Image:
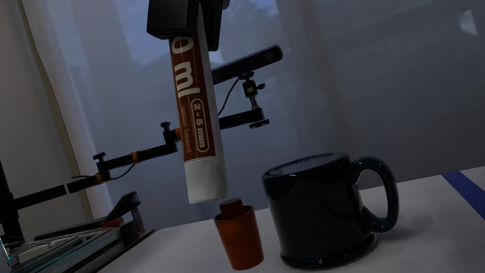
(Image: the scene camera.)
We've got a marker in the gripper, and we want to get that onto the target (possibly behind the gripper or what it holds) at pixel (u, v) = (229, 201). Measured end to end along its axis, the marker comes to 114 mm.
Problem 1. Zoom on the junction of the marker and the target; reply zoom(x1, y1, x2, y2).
zoom(140, 90, 290, 240)
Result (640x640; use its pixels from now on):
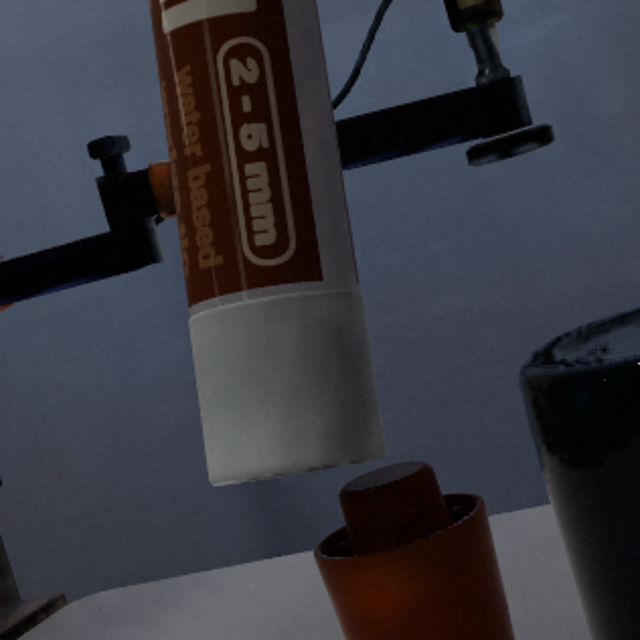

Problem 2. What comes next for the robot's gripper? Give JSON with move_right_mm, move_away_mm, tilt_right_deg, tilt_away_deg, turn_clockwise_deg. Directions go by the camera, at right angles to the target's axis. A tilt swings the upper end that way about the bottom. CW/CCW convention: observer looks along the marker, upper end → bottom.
{"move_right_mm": 7.9, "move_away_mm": 4.0, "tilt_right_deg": -8, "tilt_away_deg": -12, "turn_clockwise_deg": 0}
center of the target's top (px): [383, 475]
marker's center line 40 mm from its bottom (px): [244, 83]
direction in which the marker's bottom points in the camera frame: [0.16, 0.97, -0.19]
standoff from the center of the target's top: 3.7 mm
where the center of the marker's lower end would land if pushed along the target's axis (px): [309, 507]
